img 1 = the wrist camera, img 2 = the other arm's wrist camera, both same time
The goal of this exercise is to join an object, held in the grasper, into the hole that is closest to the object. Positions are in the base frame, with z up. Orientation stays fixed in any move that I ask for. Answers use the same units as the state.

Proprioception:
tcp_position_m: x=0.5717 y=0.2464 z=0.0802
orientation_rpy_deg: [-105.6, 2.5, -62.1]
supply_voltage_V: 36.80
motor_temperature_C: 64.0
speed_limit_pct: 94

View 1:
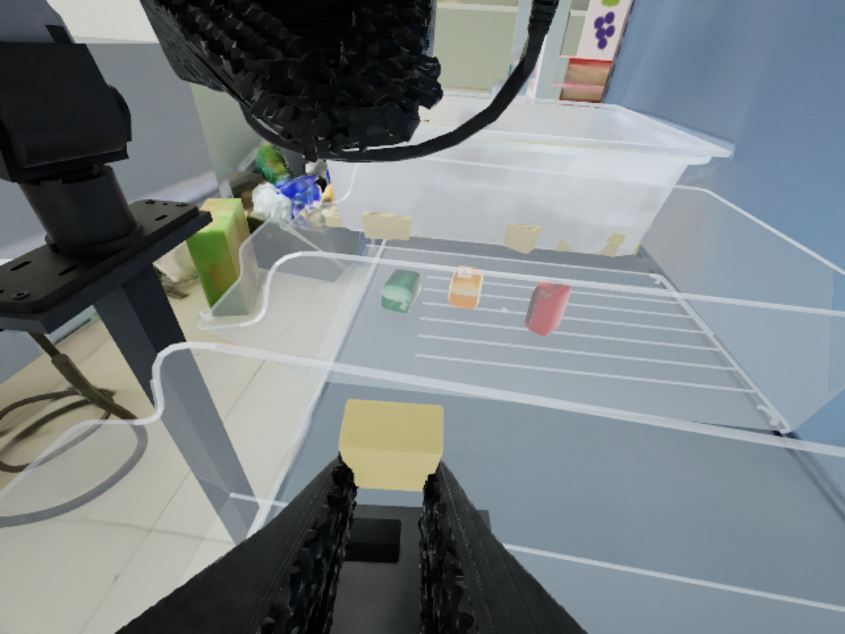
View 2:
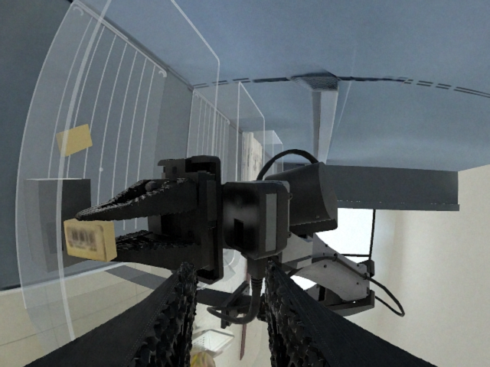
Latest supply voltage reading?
36.80 V
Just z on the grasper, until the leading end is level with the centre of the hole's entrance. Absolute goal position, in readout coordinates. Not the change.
x=0.5717 y=0.2464 z=0.0465
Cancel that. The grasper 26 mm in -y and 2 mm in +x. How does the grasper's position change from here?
x=0.0020 y=-0.0260 z=0.0000
